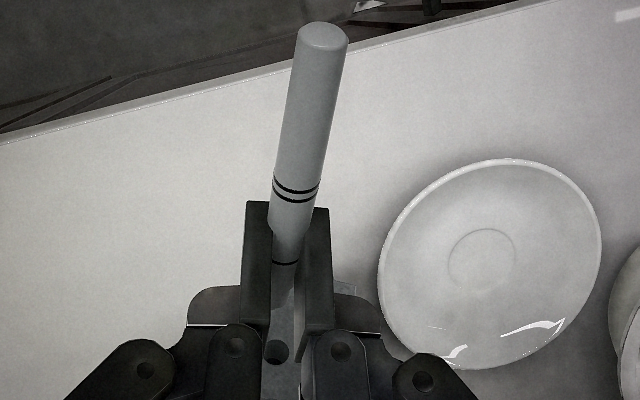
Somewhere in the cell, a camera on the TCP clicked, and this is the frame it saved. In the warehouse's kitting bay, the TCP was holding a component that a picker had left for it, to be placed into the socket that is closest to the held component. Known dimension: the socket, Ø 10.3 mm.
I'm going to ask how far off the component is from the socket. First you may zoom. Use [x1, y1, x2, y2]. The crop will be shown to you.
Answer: [180, 240, 330, 390]
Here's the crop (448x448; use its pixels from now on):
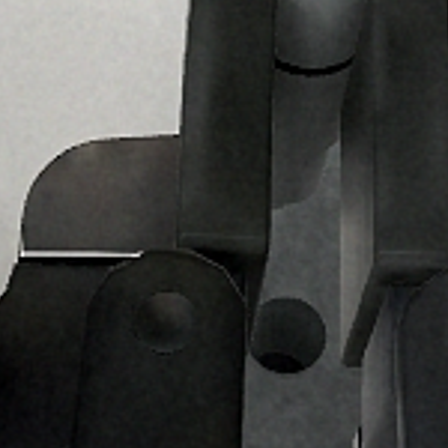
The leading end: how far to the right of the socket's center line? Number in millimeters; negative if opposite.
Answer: -4.3
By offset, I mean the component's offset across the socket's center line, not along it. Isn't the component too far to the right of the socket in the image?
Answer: No
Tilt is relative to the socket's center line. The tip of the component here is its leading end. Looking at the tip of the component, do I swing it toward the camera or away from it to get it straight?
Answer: Away
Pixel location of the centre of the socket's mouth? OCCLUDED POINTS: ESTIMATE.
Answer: (286, 334)
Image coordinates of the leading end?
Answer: (274, 204)
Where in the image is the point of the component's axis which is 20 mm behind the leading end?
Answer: (292, 101)
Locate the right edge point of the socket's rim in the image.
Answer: (326, 342)
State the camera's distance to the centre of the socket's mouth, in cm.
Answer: 20.9 cm
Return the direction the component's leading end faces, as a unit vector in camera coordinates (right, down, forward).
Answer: [-0.15, 0.67, 0.73]
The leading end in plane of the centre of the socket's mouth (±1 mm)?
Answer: no
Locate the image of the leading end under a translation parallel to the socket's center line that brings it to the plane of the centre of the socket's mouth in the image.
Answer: (251, 332)
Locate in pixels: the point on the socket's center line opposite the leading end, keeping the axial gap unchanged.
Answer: (313, 207)
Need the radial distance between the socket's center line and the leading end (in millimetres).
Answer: 4.3
